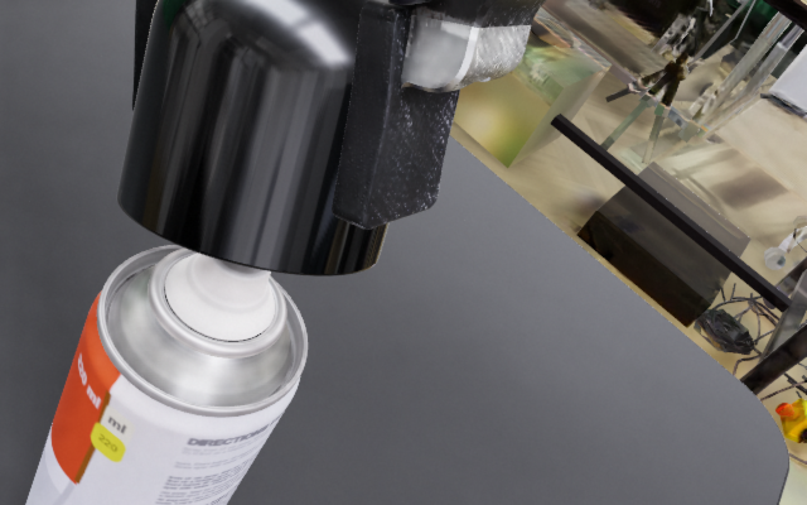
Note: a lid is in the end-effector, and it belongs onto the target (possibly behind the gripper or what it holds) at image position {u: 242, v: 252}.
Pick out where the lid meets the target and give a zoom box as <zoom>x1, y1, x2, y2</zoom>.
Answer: <zoom>10, 0, 490, 480</zoom>
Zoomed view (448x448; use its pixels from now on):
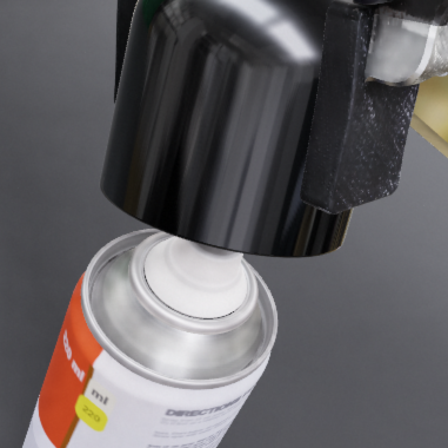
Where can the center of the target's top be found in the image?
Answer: [216, 235]
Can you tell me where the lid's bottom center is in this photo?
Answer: [226, 207]
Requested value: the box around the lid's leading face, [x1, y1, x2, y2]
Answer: [99, 165, 343, 258]
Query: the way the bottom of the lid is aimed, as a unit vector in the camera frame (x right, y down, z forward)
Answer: [-0.28, 0.92, 0.28]
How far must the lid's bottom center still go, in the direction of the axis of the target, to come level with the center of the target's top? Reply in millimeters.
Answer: 15.1 mm
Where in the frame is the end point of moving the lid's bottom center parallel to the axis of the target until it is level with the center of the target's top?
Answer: [204, 254]
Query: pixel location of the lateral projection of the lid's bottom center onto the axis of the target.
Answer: [237, 189]
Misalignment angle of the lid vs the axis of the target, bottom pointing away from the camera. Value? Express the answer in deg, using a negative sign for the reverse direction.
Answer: -22
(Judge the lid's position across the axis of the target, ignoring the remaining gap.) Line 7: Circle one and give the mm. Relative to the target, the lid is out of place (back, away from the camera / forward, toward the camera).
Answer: Forward, toward the camera, 7.4 mm
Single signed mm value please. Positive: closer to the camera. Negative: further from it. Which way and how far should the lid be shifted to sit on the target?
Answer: -7.4
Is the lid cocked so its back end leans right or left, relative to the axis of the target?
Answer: left
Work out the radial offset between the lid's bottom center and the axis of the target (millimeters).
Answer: 7.4
